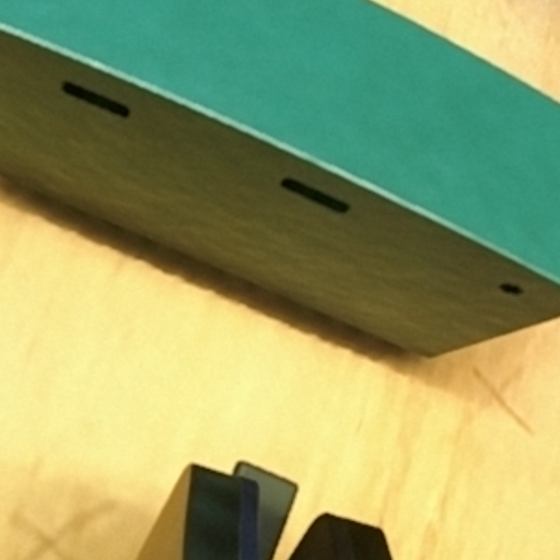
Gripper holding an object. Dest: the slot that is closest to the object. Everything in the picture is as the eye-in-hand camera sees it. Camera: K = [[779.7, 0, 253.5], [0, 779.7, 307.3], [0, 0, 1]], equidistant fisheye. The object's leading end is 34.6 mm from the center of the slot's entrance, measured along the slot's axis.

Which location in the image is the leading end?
[269, 470]

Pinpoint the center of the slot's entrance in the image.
[315, 195]

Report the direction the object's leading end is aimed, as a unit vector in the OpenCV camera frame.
[0.34, -0.89, 0.29]

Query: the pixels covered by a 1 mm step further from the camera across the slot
3.4

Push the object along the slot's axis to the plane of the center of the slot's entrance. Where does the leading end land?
[361, 203]

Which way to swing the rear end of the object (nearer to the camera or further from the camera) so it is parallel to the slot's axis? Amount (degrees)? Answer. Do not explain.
Further, 1°

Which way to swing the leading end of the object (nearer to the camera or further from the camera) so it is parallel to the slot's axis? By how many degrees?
Nearer, 1°

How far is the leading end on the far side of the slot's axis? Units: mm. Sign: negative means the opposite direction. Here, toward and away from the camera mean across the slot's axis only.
-2.3

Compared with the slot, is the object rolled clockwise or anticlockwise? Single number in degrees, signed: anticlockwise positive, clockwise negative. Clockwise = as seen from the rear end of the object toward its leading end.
-7

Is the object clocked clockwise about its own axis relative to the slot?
Yes
